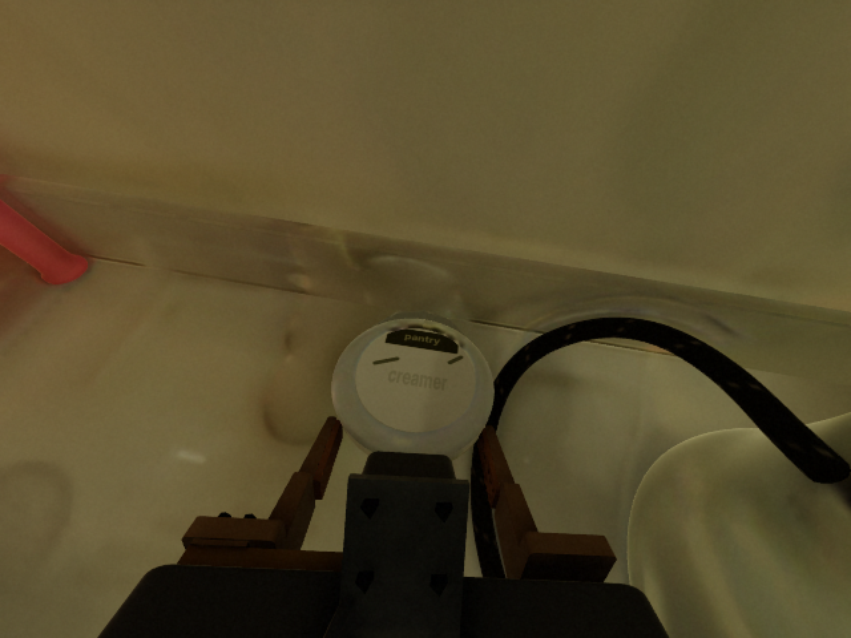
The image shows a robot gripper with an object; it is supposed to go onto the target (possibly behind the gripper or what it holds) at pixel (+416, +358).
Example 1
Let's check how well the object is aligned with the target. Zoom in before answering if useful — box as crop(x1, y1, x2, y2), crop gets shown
crop(200, 228, 610, 638)
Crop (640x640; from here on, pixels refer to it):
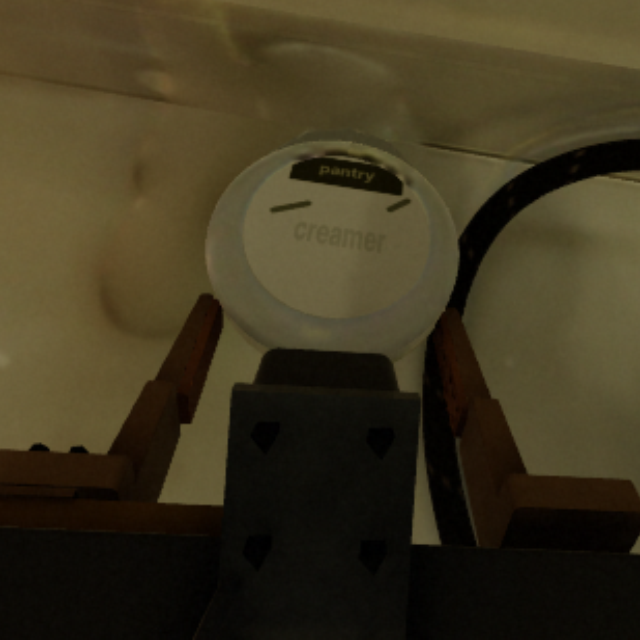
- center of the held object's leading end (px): (334, 251)
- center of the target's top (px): (337, 203)
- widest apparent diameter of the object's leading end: 239 px
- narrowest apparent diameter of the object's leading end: 215 px
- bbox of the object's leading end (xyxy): [213, 161, 451, 378]
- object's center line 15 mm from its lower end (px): (336, 230)
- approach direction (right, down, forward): [-0.06, 0.52, 0.85]
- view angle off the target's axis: 23.8°
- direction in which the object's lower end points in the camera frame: [-0.07, 0.67, 0.74]
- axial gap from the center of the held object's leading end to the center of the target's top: 18.6 mm
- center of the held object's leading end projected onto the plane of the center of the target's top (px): (333, 266)

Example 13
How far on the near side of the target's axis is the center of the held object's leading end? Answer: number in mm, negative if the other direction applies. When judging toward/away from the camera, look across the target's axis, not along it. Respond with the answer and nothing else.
28.2

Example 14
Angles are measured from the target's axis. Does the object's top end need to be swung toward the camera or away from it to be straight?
The top end needs to be swung toward the camera.
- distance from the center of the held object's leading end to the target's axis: 28.2 mm
